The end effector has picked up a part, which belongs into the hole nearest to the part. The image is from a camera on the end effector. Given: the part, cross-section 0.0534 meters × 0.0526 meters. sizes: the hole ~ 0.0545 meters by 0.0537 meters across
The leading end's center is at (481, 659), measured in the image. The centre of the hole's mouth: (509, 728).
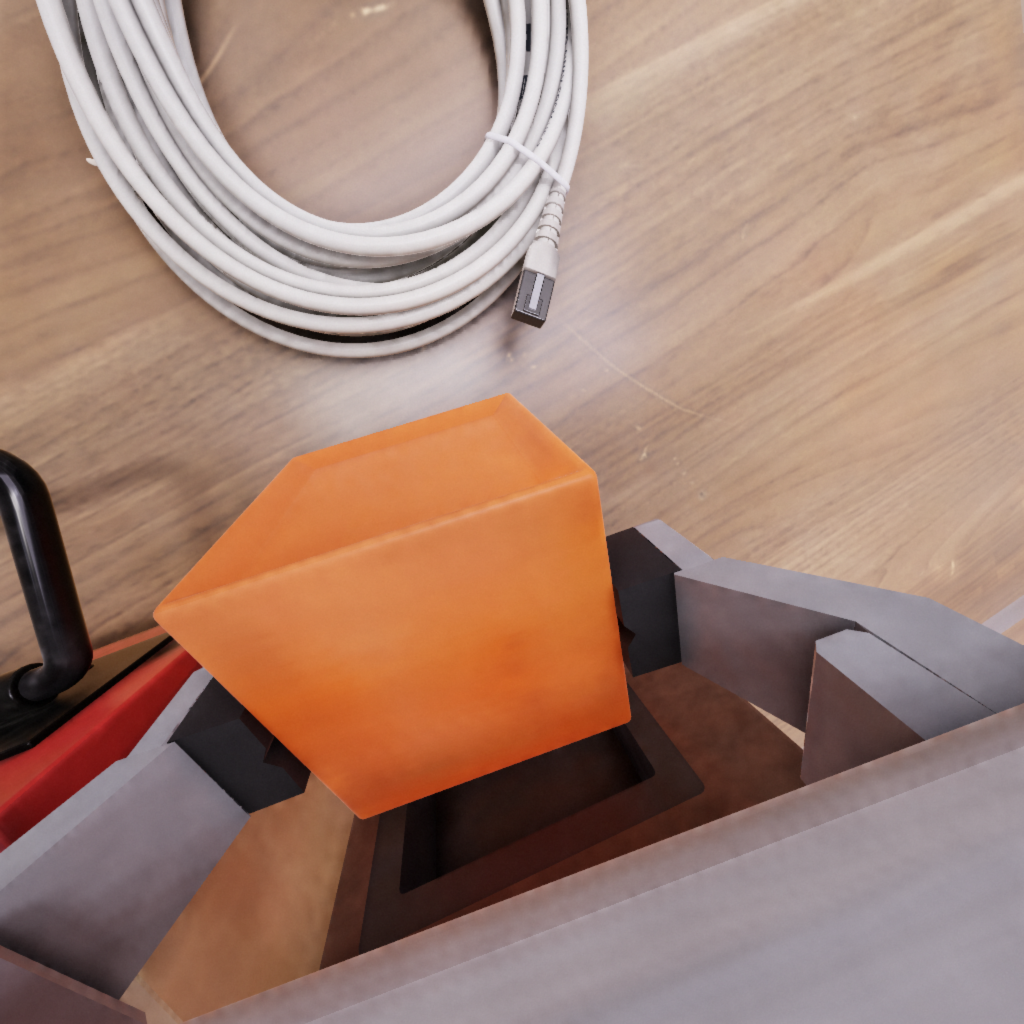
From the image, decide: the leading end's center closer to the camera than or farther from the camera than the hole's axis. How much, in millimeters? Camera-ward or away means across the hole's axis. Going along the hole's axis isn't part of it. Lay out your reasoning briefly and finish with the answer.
Leading end at (481, 659), hole at (509, 728)
Gap along the axis ≈ 23.1 mm
Pushed straight in, it lands at (510, 731)
Its miss has a component of 3.1 px closer to the camera
Scale that way ≈ 2.91 px/mm
Offset = 3.1 / 2.91 = 1.1 mm
Answer: Closer, 1.1 mm

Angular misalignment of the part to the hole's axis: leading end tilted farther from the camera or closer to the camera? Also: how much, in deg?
Farther, 15°

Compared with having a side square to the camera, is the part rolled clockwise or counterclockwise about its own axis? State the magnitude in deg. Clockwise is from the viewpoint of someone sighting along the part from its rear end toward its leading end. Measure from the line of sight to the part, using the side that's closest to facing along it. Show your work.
Across its leading end, its midline runs from (376, 695) to (583, 623)
Square to the camera, that would run from (375, 714) to (574, 610)
So it's rolled about 11° clockwise
Answer: Clockwise, 11°

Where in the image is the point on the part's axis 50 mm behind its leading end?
(403, 481)

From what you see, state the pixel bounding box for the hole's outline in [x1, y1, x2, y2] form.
[398, 636, 657, 896]

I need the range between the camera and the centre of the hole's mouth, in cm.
11.4 cm

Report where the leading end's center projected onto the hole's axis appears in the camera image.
(480, 657)
